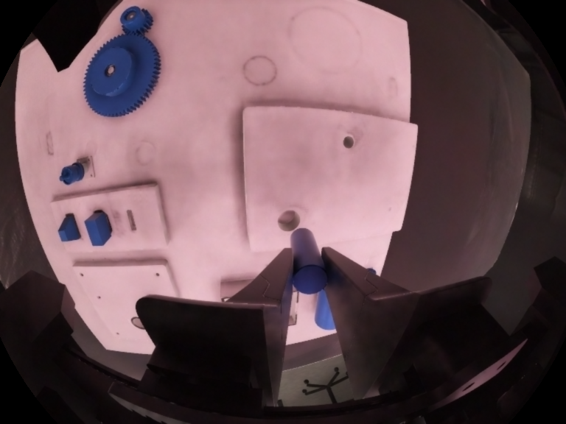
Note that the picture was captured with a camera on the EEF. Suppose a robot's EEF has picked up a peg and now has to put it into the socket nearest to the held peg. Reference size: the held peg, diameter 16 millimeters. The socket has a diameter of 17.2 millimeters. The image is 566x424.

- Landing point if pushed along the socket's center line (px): [292, 223]
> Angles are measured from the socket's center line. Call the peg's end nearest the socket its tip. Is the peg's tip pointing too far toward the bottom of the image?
Yes
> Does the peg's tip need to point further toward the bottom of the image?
No
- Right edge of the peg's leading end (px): [314, 238]
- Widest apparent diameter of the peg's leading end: 24 px
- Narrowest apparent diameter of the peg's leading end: 22 px
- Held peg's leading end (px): [302, 239]
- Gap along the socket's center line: 24.2 mm
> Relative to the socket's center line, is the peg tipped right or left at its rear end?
Left
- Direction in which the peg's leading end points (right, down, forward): [0.01, -0.25, 0.97]
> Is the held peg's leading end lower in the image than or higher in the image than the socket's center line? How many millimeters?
Lower, 2.3 mm
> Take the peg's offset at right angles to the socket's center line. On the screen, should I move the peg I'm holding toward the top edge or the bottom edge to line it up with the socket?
top
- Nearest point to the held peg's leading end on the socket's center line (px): [298, 236]
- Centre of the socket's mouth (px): [289, 221]
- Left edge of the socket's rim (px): [277, 222]
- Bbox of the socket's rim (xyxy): [277, 210, 300, 231]
